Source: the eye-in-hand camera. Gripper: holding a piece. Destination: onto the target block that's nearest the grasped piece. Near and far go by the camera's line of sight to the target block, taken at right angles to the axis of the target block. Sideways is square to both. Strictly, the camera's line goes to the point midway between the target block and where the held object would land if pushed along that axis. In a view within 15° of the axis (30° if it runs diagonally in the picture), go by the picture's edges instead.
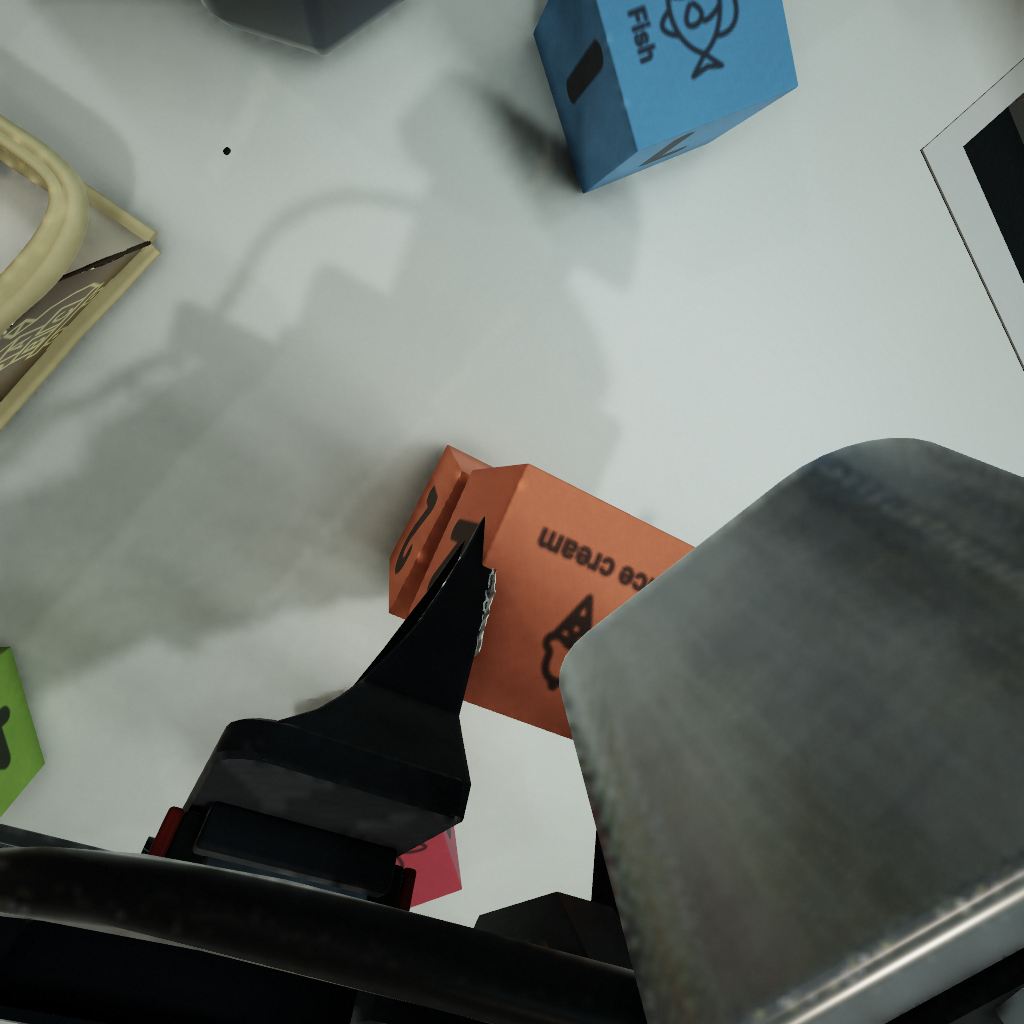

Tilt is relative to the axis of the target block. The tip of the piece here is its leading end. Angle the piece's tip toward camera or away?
toward
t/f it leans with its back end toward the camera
true
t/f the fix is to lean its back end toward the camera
false
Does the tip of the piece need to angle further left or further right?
Further right
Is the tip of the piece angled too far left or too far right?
Too far left
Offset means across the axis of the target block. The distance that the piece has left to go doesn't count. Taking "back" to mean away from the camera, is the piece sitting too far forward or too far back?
too far forward
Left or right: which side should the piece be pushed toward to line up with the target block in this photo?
left
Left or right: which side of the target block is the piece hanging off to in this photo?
right
